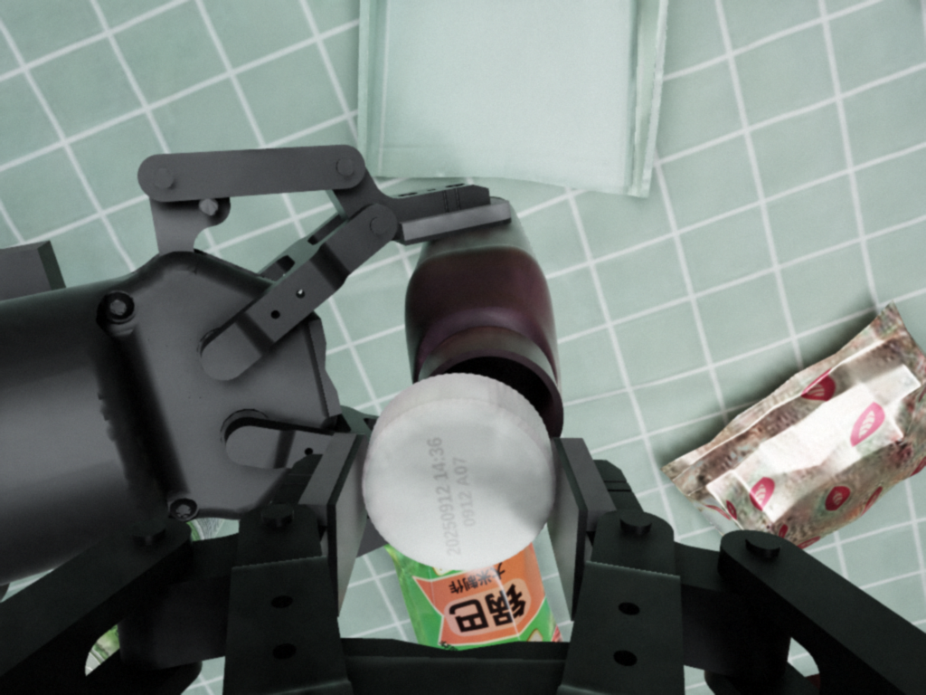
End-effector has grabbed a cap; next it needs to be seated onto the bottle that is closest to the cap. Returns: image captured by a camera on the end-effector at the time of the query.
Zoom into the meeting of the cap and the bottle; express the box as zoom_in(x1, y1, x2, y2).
zoom_in(310, 190, 720, 600)
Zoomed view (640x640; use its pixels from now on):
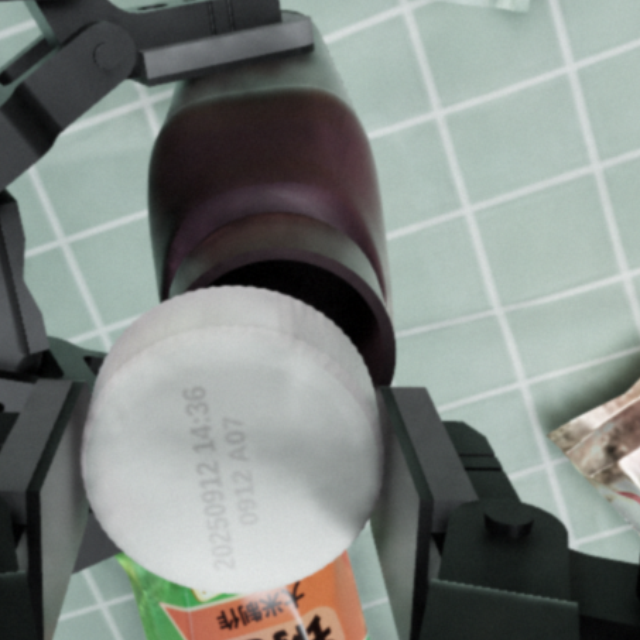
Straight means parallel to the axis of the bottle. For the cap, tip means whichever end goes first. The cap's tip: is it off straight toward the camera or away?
Toward, by 2°.
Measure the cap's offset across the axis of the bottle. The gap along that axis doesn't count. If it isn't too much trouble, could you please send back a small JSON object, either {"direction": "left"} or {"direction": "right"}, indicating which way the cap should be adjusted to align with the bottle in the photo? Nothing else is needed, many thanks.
{"direction": "right"}
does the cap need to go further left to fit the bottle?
no
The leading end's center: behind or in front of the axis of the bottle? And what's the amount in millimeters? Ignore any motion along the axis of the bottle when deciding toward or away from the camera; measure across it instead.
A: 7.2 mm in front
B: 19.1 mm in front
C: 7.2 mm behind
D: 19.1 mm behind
C
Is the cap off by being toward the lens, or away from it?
Away from the lens, 7.2 mm.
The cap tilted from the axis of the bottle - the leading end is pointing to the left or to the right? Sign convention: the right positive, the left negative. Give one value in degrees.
1
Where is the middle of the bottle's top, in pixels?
(278, 358)
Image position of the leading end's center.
(234, 414)
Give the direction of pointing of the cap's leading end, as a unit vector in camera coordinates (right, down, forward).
[0.01, -0.35, 0.94]
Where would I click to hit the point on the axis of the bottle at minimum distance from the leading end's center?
(279, 368)
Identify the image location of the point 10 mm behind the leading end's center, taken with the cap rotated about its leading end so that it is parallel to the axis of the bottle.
(233, 449)
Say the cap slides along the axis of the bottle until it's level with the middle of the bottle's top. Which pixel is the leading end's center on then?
(234, 404)
